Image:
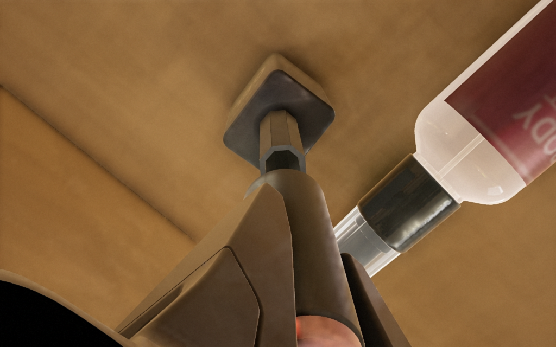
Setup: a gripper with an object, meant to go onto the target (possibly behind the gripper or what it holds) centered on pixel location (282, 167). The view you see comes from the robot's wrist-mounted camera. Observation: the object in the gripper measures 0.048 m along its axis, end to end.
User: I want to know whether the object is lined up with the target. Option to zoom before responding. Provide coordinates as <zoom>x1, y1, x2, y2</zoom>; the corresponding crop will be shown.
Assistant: <zoom>130, 70, 400, 340</zoom>
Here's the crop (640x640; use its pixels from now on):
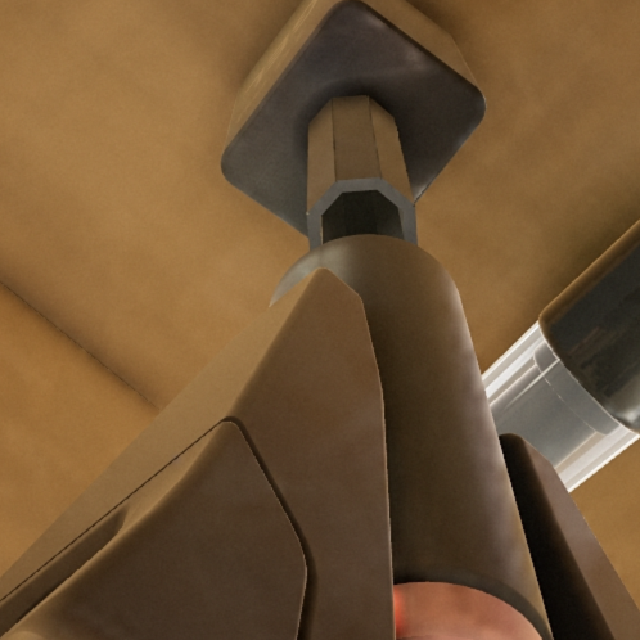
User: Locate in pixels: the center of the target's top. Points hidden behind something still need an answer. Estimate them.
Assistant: [362, 230]
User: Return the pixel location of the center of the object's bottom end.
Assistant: [365, 323]
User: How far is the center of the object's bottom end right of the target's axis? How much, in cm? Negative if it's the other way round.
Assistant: -0.1
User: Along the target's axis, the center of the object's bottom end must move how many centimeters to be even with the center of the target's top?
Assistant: 3.2 cm
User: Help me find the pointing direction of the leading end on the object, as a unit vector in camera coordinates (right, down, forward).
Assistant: [-0.06, -0.42, 0.91]
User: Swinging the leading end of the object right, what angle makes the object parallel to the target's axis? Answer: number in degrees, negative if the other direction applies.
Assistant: 1
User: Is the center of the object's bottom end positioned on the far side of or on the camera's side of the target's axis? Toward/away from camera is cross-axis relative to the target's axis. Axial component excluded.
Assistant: camera's side
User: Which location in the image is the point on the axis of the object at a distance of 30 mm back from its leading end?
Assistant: [395, 541]
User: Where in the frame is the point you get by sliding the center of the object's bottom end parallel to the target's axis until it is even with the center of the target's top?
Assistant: [354, 209]
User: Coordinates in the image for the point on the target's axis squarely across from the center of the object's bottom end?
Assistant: [374, 349]
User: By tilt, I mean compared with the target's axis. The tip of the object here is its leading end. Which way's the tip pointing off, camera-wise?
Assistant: Toward the camera.
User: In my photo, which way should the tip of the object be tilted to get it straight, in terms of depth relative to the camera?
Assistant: Away from the camera
